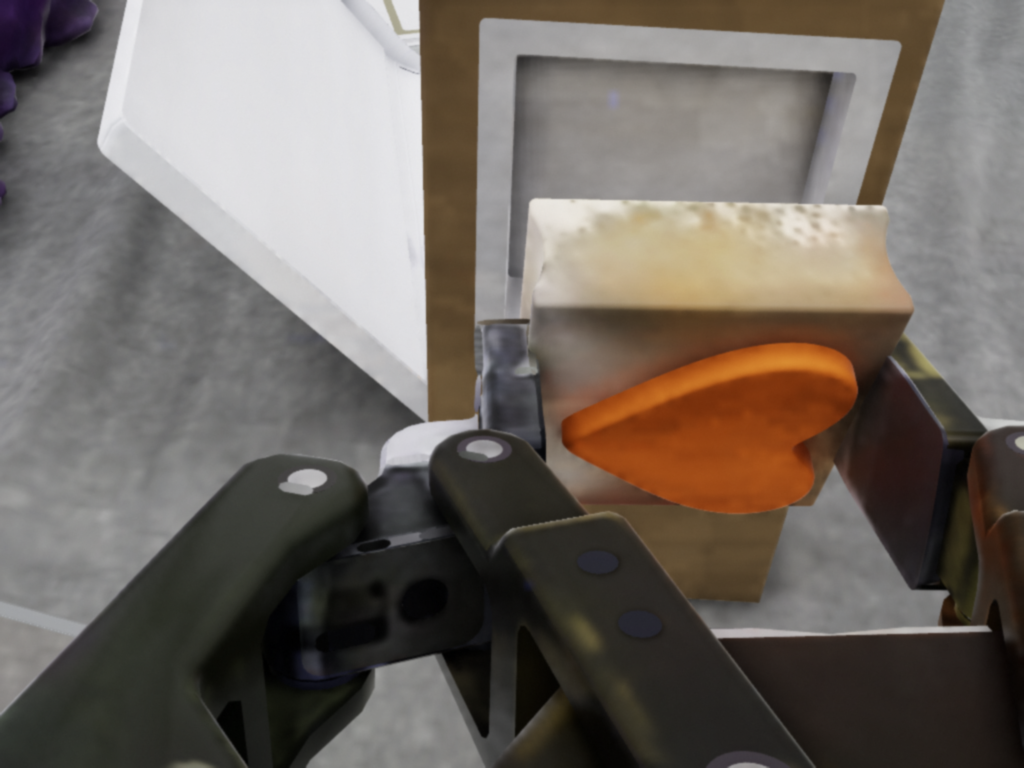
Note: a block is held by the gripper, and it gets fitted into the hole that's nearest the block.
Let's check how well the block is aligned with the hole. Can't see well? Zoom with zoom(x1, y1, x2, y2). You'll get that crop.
zoom(320, 0, 950, 630)
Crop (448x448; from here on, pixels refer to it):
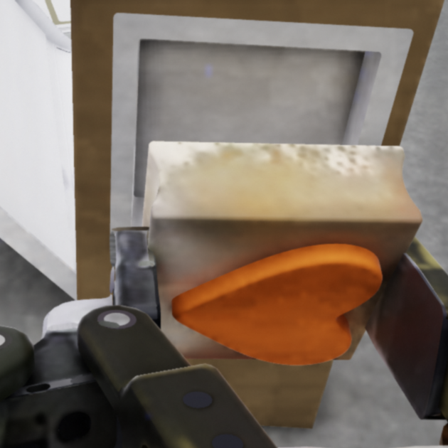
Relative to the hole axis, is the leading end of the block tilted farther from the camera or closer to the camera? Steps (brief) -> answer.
If it were straight, the block would be seen about 41° from end-on
It's seen about 52° from end-on
Its rear end leans 52 - 41 = 11° farther from the camera, so its leading end points closer to the camera
Final answer: closer
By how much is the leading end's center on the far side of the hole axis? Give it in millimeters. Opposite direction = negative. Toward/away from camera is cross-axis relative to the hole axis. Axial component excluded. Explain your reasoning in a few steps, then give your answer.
Leading end at (255, 225), hole at (244, 149)
Gap along the axis ≈ 28.5 mm
Pushed straight in, it lands at (248, 146)
Its miss has a component of 2.5 px closer to the camera
Scale that way ≈ 3.48 px/mm
Offset = 2.5 / 3.48 = 0.7 mm
Final answer: -0.7
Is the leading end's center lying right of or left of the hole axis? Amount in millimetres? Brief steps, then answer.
Leading end at (255, 225), hole at (244, 149)
Gap along the axis ≈ 28.5 mm
Pushed straight in, it lands at (248, 146)
Its miss has a component of 4.8 px right
Scale that way ≈ 4.29 px/mm
Offset = 4.8 / 4.29 = 1.1 mm
Final answer: right, 1.1 mm
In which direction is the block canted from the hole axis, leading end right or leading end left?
left
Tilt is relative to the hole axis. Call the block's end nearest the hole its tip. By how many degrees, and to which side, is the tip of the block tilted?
2° to the left
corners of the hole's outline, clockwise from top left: (138, 38), (382, 52), (332, 241), (130, 229)
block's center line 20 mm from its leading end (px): (265, 305)
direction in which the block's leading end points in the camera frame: [-0.02, -0.82, 0.58]
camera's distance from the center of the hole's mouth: 20.1 cm
